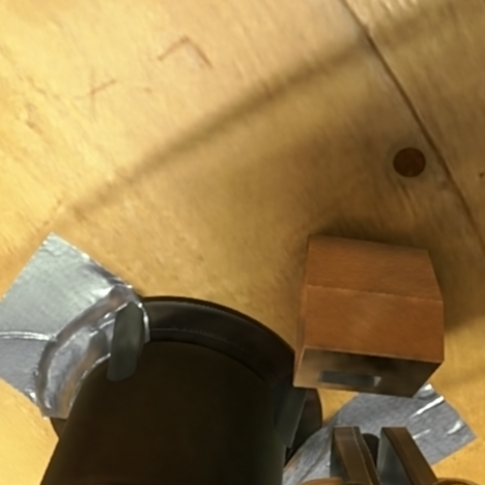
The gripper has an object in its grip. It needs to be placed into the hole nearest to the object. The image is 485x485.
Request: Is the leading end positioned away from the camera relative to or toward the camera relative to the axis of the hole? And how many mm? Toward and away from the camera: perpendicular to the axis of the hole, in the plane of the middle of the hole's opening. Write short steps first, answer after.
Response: Leading end at [364, 434], hole at [350, 379]
Gap along the axis ≈ 14.0 mm
Pushed straight in, it lands at [366, 387]
Its miss has a component of 6.7 px away from the camera
Scale that way ≈ 1.17 px/mm
Offset = 6.7 / 1.17 = 5.7 mm
Final answer: Away, 5.7 mm
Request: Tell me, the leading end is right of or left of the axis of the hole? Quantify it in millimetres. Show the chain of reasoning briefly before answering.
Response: Leading end at [364, 434], hole at [350, 379]
Gap along the axis ≈ 14.0 mm
Pushed straight in, it lands at [366, 387]
Its miss has a component of 16.1 px right
Scale that way ≈ 3.52 px/mm
Offset = 16.1 / 3.52 = 4.6 mm
Final answer: Right, 4.6 mm
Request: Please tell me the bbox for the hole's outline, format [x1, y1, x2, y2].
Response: [320, 371, 381, 387]
